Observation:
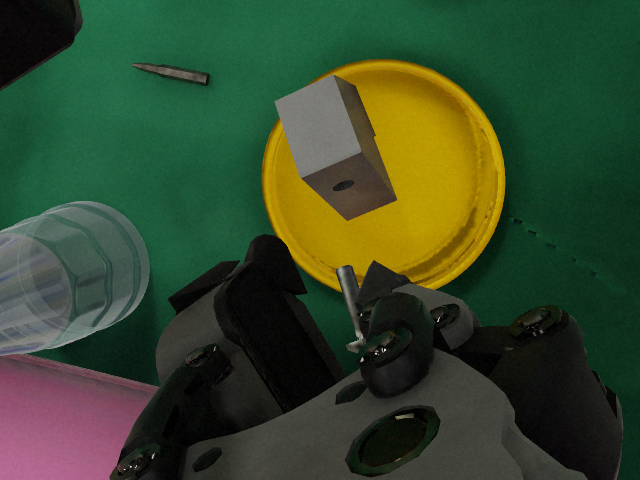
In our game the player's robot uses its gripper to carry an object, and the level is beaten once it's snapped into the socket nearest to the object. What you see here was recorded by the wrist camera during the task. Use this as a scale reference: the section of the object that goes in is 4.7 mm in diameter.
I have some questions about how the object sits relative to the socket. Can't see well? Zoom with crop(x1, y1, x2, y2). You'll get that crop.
crop(240, 150, 430, 340)
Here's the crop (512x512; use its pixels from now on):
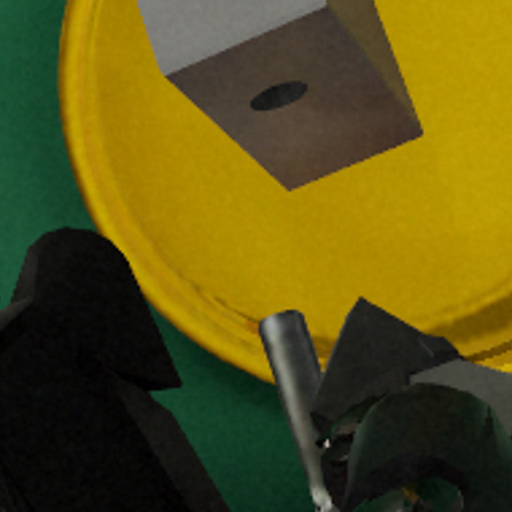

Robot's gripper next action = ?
Tilt the object's rear end 7 deg closer to the camera, pivoting on its leading end. Move the object 7.4 mm right and 2.6 mm farther from the camera. Then guide it straight in.
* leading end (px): [278, 315]
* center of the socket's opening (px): [279, 96]
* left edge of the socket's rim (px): [250, 106]
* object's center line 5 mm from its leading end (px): [294, 363]
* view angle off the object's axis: 82 deg
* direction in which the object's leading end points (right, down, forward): [-0.31, -0.93, 0.19]
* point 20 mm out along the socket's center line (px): [340, 270]
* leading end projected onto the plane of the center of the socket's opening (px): [208, 111]
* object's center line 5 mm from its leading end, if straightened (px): [294, 361]
